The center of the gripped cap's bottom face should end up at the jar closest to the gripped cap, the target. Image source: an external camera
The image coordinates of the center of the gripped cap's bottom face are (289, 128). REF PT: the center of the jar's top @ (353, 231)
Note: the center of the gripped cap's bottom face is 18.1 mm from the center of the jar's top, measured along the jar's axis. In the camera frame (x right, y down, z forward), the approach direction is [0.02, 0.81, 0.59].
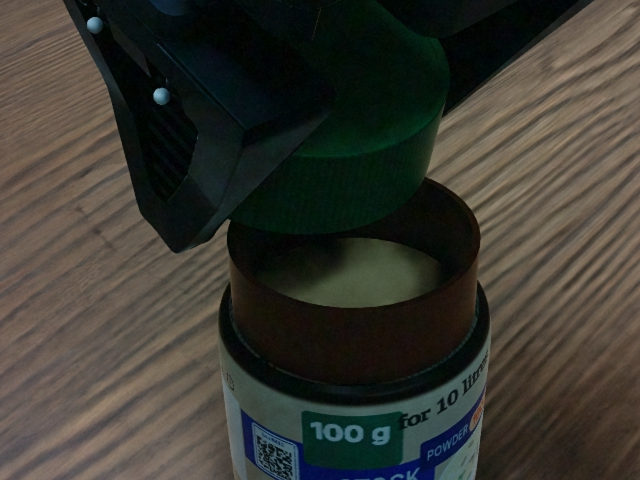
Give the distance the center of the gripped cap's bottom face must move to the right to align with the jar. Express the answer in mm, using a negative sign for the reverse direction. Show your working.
Bottom at (289, 128), jar at (353, 231)
Gap along the axis ≈ 18.1 mm
Pushed straight on, it lands at (292, 192)
Its miss has a component of 59.7 px to the left
Scale that way ≈ 4.18 px/mm
Offset = 59.7 / 4.18 = 14.3 mm
=> 14.3

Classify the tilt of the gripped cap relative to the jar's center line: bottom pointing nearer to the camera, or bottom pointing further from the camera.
further

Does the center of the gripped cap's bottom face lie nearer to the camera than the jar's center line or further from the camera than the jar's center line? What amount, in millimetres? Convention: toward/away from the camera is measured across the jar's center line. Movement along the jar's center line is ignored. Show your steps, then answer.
Bottom at (289, 128), jar at (353, 231)
Gap along the axis ≈ 18.1 mm
Pushed straight on, it lands at (292, 192)
Its miss has a component of 40.9 px further from the camera
Scale that way ≈ 2.38 px/mm
Offset = 40.9 / 2.38 = 17.2 mm
=> further, 17.2 mm

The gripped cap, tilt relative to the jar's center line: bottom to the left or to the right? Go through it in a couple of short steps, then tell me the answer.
Bottom at (289, 128)
20 mm back along its center line: (300, 62)
If it were straight, that would be at (286, 52)
The difference has a component of 14.1 px to the right
At about 4.46 px/mm, that's 14.1 / 4.46 = 3.2 mm
Its top leans asin(3.2 / 20) = 9° that way, so its bottom points to the left
=> left
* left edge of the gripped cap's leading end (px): (145, 115)
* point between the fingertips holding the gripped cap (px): (292, 171)
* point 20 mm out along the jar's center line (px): (353, 159)
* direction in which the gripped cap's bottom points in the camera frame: [-0.14, 0.67, 0.73]
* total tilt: 15 degrees
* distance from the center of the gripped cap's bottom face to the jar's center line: 22.4 mm
